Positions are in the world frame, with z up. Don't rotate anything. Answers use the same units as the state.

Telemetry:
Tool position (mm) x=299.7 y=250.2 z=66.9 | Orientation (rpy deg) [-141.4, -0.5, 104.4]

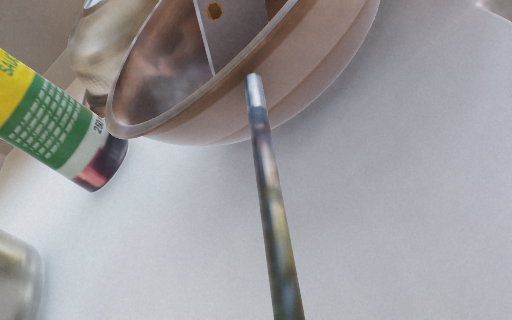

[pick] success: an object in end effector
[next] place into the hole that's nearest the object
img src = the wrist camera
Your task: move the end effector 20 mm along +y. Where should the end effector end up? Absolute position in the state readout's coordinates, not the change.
x=299.7 y=270.2 z=66.9
